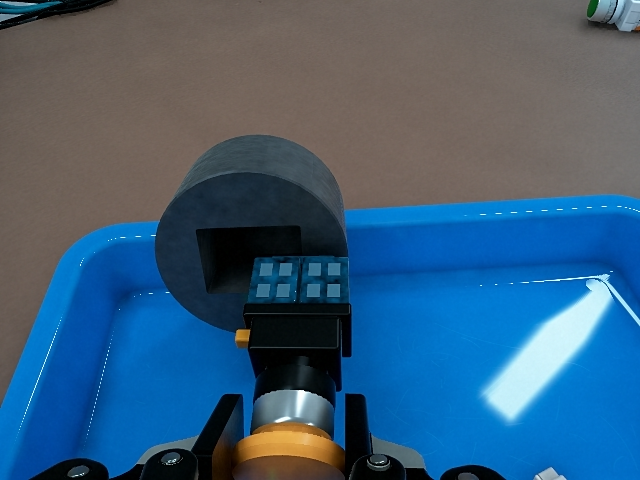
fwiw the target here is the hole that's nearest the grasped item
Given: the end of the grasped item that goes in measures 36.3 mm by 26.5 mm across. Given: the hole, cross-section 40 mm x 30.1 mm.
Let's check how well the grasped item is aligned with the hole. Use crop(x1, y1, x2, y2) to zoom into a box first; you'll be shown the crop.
crop(130, 90, 520, 480)
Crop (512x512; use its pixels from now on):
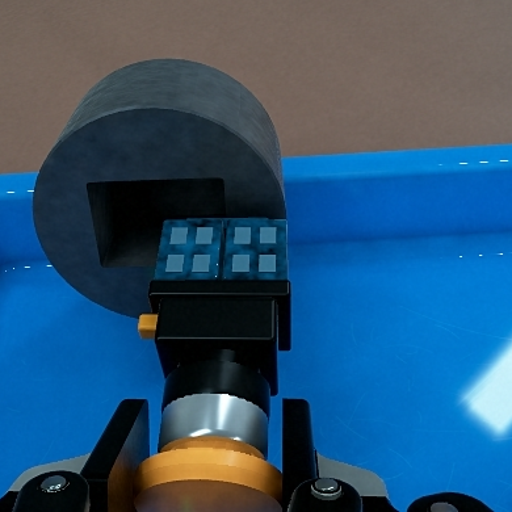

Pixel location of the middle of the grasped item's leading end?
(229, 235)

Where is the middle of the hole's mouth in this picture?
(160, 224)

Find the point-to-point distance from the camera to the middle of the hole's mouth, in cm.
20.3 cm

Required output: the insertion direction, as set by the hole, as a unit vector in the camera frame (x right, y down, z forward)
[0.00, -0.49, 0.87]

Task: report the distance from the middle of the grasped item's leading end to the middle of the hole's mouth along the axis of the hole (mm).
3.1 mm

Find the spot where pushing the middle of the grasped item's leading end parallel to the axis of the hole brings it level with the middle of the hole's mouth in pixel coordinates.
(229, 229)

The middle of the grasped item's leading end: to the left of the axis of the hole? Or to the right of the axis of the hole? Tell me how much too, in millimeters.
right, 20.8 mm

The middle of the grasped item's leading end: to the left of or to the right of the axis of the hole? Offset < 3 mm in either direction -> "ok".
right

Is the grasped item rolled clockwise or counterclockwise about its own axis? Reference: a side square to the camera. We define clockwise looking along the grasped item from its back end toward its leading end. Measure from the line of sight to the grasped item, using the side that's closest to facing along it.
counterclockwise

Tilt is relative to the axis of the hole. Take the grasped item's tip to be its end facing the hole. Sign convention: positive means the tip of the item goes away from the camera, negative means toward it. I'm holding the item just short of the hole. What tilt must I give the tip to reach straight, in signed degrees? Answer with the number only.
17

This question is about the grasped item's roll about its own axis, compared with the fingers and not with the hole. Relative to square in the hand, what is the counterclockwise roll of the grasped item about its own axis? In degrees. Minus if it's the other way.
+1

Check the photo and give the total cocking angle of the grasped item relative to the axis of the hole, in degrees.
17°
